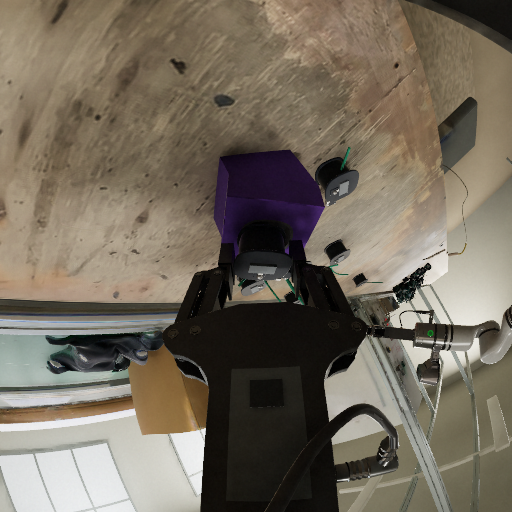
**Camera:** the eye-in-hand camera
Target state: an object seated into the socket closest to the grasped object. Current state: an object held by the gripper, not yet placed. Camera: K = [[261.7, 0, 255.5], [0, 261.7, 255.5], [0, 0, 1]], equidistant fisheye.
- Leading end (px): [261, 238]
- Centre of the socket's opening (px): [265, 238]
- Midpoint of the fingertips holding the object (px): [261, 254]
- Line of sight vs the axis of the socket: 51 deg
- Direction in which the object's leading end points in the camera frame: [-0.02, -0.85, 0.53]
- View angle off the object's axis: 54 deg
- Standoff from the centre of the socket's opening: 2 mm
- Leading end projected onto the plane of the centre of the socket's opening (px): [261, 236]
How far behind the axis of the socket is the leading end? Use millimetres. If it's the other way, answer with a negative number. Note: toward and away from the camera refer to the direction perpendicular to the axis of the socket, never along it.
-2
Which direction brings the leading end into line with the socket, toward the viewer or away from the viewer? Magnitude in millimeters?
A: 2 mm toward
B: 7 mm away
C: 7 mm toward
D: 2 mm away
D
